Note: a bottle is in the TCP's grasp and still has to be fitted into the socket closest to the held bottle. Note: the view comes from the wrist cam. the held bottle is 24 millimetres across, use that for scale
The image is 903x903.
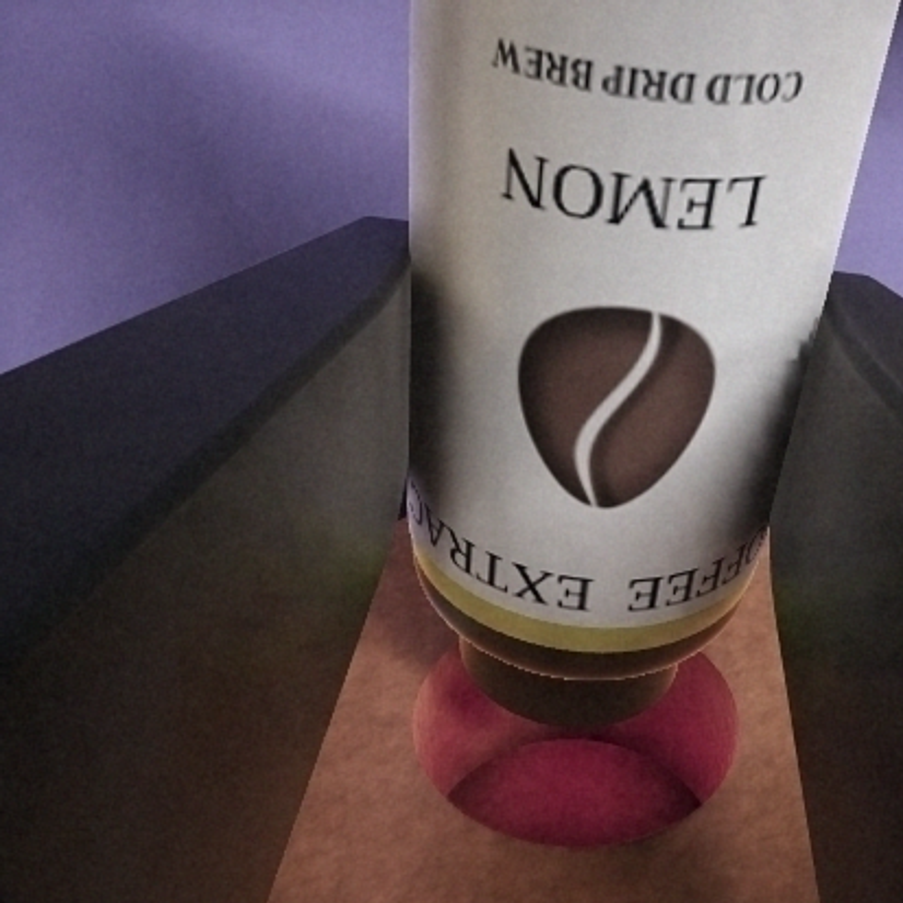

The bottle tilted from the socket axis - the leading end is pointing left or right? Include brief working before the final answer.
Leading end at (569, 646)
30 mm back along its center line: (616, 274)
If it were straight, that would be at (577, 267)
The difference has a component of 38.7 px right
At about 17.29 px/mm, that's 38.7 / 17.29 = 2.2 mm
Its tail end leans asin(2.2 / 30) = 4° that way, so its leading end points left
Answer: left
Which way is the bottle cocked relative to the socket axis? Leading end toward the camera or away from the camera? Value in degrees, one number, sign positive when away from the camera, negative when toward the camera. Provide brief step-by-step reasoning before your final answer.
Leading end at (569, 646)
30 mm back along its center line: (616, 274)
If it were straight, that would be at (577, 267)
The difference has a component of 4.6 px toward the camera
At about 7.75 px/mm, that's 4.6 / 7.75 = 0.6 mm
Its tail end leans asin(0.6 / 30) = 1° that way, so its leading end points away from the camera
Answer: 1
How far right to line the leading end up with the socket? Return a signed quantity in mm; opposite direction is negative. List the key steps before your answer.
Leading end at (569, 646), socket at (575, 714)
Gap along the axis ≈ 7.2 mm
Pushed straight in, it lands at (568, 714)
Its miss has a component of 7.7 px left
Scale that way ≈ 12.98 px/mm
Offset = 7.7 / 12.98 = 0.6 mm
Answer: 0.6
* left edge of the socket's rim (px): (412, 710)
